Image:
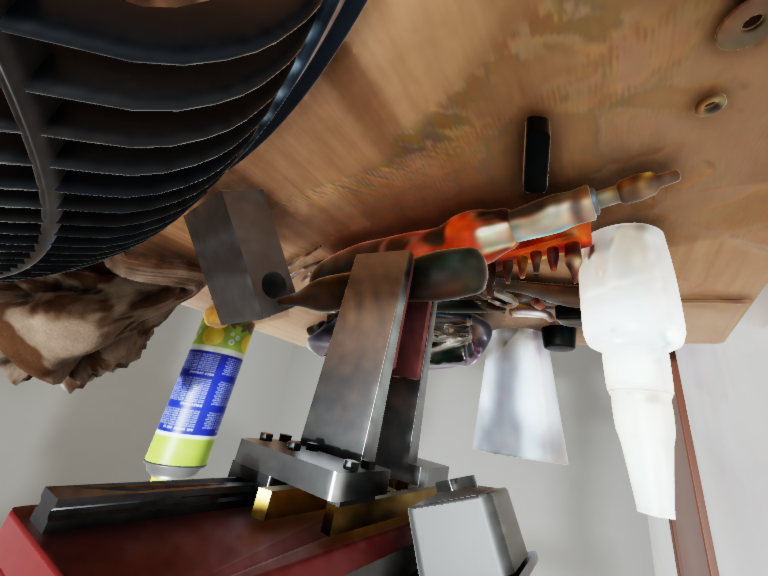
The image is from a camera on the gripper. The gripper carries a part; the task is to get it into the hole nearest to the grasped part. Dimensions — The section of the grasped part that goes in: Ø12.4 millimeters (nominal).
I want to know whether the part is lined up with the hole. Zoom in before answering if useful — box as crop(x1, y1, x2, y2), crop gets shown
crop(230, 230, 340, 340)
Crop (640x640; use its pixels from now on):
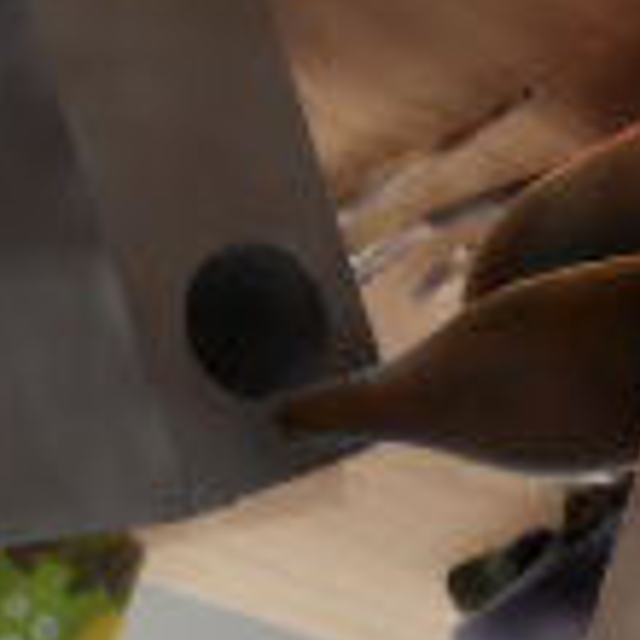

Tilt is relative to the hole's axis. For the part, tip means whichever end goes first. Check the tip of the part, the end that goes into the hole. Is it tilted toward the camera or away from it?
Toward the camera

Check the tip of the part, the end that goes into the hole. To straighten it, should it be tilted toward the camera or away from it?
Away from it

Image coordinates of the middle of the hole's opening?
x=259, y=321

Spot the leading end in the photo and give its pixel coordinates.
x=285, y=420

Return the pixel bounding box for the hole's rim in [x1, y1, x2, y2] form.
[184, 241, 329, 401]

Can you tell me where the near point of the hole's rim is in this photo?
x=186, y=335

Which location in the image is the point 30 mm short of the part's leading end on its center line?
x=551, y=377

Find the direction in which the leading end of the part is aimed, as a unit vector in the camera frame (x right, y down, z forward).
[-0.86, 0.14, 0.48]

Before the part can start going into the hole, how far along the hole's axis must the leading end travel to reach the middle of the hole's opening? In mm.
0.2 mm

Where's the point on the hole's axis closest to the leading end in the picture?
x=260, y=321
